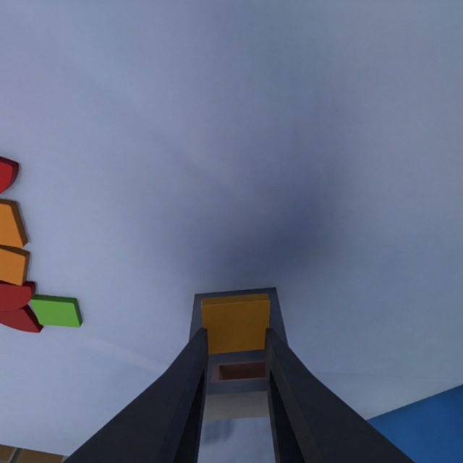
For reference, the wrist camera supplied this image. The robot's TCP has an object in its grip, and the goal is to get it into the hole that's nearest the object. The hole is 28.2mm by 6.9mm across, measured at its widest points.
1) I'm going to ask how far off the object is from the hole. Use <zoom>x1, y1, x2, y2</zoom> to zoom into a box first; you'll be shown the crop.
<zoom>180, 250, 330, 400</zoom>
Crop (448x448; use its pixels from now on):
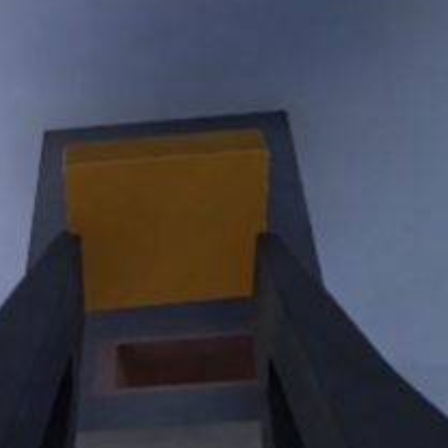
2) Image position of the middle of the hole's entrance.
(204, 359)
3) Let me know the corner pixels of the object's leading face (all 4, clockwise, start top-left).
(76, 284), (254, 268), (261, 295), (76, 313)
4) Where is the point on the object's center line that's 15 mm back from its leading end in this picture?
(166, 210)
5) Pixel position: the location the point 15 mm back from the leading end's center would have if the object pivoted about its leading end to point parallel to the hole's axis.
(157, 227)
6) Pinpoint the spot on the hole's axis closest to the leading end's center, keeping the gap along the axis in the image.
(194, 285)
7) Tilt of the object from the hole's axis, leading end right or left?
Left
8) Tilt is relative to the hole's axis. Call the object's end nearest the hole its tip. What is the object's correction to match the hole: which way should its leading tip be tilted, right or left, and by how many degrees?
Right, 6 degrees
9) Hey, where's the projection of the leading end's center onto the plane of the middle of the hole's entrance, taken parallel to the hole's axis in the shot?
(180, 363)
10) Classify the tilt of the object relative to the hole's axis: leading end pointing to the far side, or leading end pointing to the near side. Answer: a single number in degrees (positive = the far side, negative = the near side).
-9
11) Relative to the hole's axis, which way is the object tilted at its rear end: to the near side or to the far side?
Far side
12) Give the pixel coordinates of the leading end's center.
(168, 289)
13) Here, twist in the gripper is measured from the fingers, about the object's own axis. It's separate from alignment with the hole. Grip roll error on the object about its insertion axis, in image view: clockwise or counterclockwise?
counterclockwise
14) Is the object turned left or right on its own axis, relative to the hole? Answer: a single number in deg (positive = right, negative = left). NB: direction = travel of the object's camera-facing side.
5
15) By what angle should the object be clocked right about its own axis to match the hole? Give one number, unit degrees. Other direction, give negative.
-5
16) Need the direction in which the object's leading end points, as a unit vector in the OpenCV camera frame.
[0.02, 0.90, 0.43]
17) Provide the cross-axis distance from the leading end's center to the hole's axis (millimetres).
3.7
